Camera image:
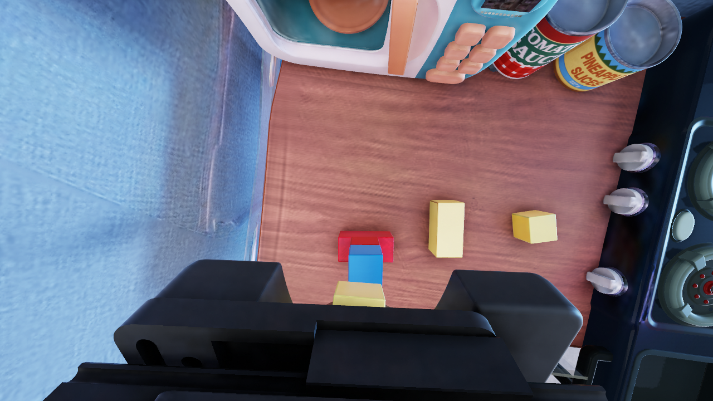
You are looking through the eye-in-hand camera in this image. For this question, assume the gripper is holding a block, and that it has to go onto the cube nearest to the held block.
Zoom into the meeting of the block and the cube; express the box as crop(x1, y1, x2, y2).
crop(310, 220, 420, 330)
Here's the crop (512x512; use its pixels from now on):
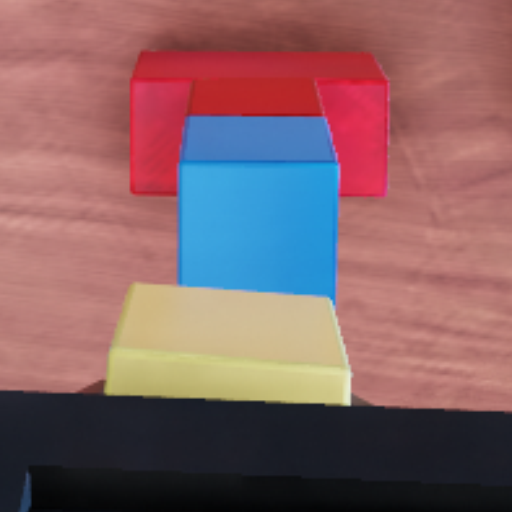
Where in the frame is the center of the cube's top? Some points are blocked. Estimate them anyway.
(257, 238)
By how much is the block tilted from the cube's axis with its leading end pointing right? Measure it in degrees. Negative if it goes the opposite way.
0
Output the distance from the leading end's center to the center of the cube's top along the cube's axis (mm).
35.9
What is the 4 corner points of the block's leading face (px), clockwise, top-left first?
(126, 280), (332, 295), (319, 493), (112, 477)
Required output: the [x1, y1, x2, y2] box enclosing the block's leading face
[112, 280, 332, 493]
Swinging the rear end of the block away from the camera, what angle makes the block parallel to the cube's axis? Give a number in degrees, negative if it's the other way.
9
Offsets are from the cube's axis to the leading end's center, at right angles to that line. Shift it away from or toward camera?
Toward
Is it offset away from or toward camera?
Away
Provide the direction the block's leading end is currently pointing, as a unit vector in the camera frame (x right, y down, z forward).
[0.01, 0.06, 1.00]
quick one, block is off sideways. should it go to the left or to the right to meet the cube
to the right
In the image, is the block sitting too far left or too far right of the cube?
Left
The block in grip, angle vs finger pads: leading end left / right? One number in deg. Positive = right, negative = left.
0
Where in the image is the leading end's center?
(222, 386)
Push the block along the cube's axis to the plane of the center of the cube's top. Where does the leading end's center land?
(223, 280)
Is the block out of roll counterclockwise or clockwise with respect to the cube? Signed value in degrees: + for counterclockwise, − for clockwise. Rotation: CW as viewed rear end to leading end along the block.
-3
